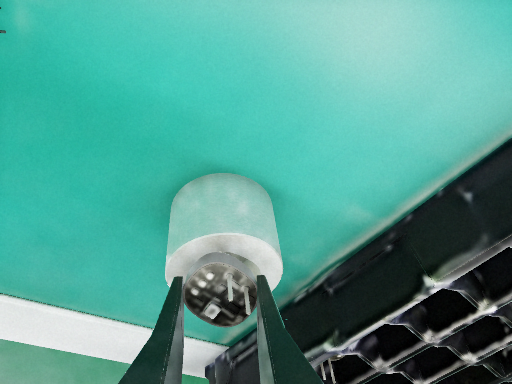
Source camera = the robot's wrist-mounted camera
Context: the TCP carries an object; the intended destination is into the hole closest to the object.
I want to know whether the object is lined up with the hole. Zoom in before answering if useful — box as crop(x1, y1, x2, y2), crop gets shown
crop(130, 184, 330, 384)
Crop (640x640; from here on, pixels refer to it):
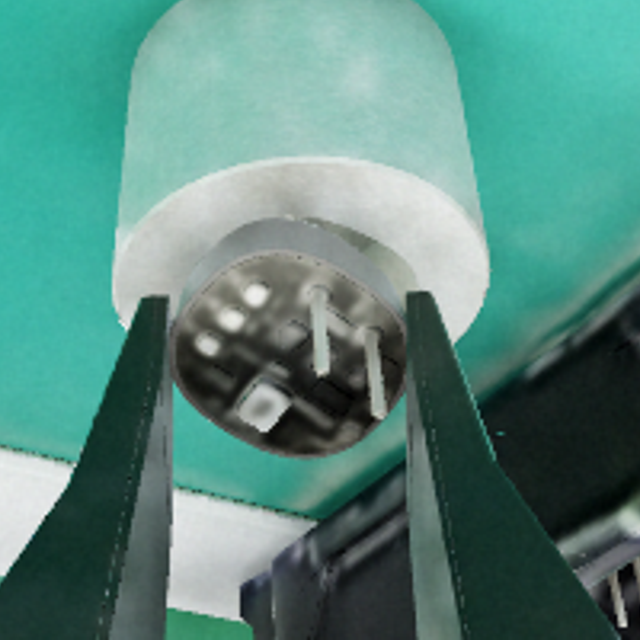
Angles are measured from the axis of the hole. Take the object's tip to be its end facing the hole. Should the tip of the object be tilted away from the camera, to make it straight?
No
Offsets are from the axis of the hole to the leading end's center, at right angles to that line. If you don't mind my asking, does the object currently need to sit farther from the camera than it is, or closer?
farther
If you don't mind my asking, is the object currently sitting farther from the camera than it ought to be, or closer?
closer
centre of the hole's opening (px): (303, 291)
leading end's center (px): (291, 312)
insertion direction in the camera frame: [-0.09, -0.64, 0.76]
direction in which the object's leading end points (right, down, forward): [-0.09, -0.30, 0.95]
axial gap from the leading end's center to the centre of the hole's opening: 5 mm
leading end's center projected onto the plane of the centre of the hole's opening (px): (290, 279)
